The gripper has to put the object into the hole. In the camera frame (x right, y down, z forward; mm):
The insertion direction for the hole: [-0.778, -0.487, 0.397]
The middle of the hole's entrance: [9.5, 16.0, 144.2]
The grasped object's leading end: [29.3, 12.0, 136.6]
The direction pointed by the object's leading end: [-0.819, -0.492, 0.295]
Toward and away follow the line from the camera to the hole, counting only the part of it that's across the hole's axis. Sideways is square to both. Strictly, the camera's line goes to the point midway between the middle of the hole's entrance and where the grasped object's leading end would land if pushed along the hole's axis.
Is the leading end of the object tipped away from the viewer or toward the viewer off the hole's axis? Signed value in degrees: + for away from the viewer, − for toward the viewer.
-6.2
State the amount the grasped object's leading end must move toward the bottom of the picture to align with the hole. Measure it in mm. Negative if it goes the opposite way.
+13.9
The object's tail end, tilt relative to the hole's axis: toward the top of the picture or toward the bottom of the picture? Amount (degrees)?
up, 1.1°
